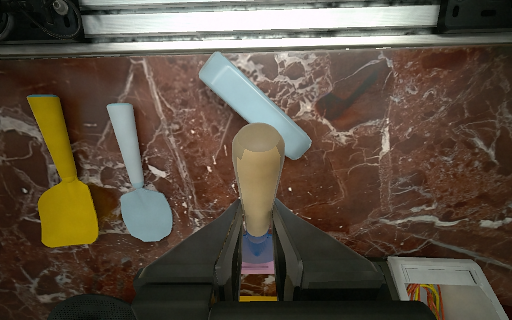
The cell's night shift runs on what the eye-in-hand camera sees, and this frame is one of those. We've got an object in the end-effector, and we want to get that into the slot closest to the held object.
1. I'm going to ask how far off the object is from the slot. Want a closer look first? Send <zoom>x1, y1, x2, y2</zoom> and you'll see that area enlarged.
<zoom>200, 210, 300, 310</zoom>
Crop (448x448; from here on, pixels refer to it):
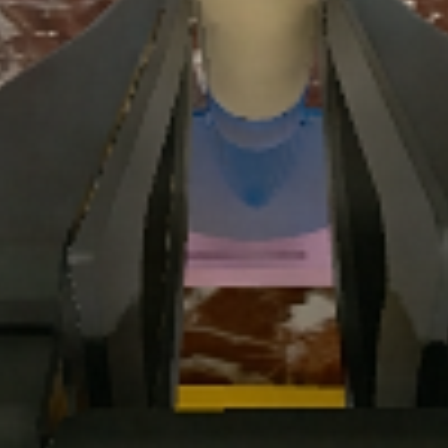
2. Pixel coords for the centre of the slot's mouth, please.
[245, 254]
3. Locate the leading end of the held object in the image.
[254, 238]
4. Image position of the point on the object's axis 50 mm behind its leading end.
[255, 181]
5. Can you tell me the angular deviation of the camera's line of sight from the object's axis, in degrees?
13.1 deg
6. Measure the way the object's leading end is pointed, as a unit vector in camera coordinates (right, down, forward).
[0.00, 0.65, 0.76]
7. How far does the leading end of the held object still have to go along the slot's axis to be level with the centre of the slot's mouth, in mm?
Unclear when looking along the axis: probably 13 to 44 mm. A look from the side would help.
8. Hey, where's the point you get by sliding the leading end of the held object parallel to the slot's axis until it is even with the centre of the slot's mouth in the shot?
[255, 269]
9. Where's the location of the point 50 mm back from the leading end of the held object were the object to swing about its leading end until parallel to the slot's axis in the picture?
[251, 172]
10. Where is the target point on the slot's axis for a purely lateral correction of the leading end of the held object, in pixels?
[243, 222]
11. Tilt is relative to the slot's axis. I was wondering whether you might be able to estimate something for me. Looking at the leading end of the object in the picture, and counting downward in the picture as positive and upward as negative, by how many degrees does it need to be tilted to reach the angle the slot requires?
+2.2°
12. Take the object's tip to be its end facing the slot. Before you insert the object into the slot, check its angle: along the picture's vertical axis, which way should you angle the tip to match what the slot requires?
Down
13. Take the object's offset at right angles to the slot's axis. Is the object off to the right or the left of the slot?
It's off to the right.
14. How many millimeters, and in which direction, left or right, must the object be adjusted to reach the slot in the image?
3 mm, left
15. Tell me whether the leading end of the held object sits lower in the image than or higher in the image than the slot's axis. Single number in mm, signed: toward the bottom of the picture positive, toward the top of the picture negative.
4
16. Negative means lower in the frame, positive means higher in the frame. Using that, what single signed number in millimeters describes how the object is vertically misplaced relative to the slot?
-4 mm
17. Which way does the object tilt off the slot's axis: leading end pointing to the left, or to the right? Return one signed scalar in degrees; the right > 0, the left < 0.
-1.0
